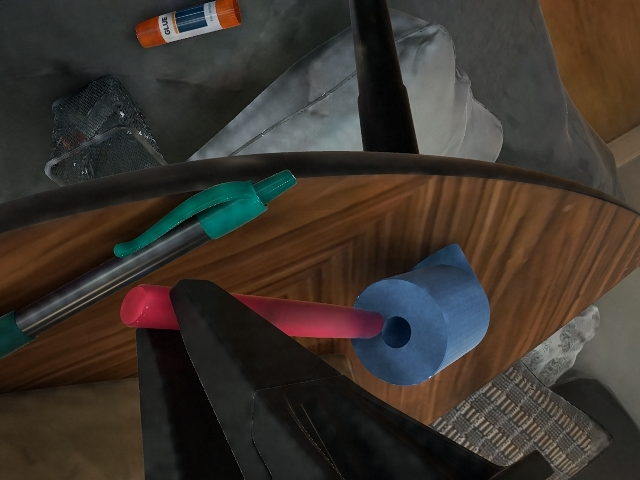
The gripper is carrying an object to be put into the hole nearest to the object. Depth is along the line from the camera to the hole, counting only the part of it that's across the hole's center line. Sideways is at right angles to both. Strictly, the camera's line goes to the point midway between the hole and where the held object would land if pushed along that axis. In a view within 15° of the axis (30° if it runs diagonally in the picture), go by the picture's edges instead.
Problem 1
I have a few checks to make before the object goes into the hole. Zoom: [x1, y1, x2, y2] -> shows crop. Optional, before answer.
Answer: [290, 250, 420, 380]
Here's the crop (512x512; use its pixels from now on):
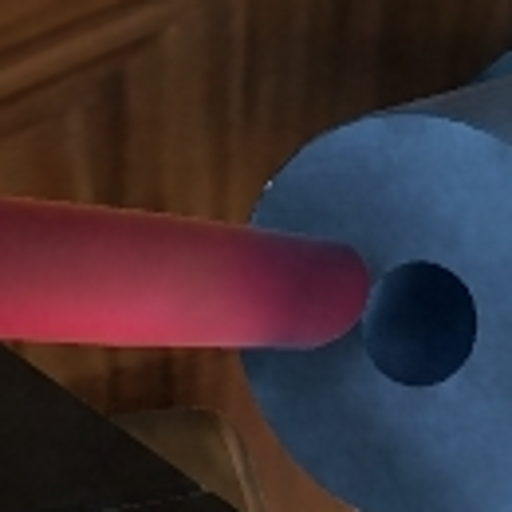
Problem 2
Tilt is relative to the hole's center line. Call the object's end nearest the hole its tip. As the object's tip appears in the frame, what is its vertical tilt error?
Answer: Tip tilted down
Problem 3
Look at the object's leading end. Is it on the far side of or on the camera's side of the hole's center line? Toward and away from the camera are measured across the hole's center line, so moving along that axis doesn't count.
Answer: far side
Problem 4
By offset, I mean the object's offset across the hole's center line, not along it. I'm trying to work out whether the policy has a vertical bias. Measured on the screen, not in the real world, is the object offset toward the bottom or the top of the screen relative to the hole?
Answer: Top
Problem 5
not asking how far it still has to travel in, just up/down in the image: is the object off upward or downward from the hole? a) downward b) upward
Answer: b
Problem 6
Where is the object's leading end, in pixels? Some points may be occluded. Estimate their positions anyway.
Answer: (336, 290)
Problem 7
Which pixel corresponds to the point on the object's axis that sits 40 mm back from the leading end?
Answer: (34, 264)
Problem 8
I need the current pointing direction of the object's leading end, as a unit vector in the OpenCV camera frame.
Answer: [0.60, 0.15, 0.79]
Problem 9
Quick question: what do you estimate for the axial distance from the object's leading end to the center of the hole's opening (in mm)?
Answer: 1.7 mm
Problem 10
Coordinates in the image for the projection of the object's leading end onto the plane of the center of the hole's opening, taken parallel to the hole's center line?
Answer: (346, 287)
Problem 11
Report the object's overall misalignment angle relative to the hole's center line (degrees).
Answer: 14 degrees
